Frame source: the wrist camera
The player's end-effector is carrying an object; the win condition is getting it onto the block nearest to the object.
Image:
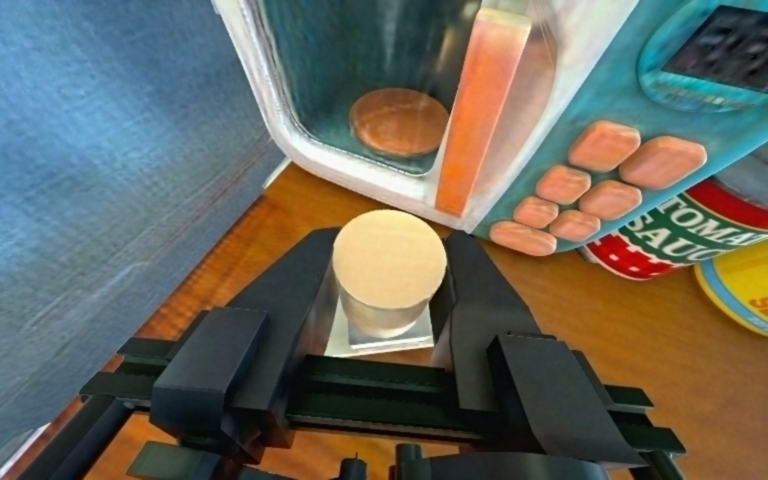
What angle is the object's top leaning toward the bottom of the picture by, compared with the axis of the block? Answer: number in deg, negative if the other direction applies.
-5.3

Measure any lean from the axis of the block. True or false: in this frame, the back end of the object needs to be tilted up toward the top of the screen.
False

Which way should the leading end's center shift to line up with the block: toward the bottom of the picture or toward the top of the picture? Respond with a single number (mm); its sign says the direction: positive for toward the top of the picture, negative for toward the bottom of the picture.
0
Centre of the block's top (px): (386,300)
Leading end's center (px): (382,294)
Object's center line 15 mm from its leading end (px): (385,277)
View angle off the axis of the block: 15.0°
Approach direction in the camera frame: [-0.05, 0.48, 0.88]
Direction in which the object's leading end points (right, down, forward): [-0.07, 0.56, 0.83]
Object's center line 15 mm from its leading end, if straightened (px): (384,281)
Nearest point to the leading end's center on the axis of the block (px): (388,295)
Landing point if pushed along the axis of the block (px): (381,300)
